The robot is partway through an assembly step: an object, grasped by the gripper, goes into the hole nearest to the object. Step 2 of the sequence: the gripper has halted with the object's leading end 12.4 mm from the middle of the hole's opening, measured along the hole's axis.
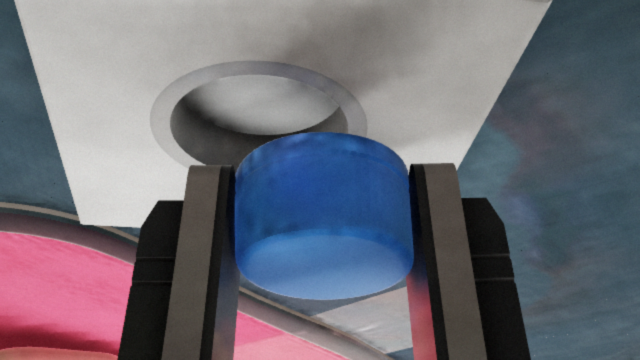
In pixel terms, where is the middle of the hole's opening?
(260, 131)
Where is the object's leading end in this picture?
(322, 178)
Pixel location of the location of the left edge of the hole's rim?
(170, 129)
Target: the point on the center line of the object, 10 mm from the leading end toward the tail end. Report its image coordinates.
(322, 230)
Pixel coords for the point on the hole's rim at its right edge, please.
(348, 132)
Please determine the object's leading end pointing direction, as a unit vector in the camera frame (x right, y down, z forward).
[-0.01, -0.86, 0.51]
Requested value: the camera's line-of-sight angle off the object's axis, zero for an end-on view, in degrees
59
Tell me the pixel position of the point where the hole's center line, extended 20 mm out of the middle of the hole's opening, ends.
(256, 227)
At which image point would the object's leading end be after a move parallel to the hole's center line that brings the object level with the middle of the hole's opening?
(321, 119)
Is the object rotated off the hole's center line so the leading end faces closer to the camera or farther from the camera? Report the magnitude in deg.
1° closer
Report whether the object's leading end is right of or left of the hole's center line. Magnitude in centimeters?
1.1 cm right
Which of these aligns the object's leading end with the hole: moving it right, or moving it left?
left
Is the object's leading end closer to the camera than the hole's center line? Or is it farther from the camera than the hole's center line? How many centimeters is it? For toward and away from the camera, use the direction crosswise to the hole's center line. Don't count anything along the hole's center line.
0.4 cm closer
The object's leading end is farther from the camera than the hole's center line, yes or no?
no
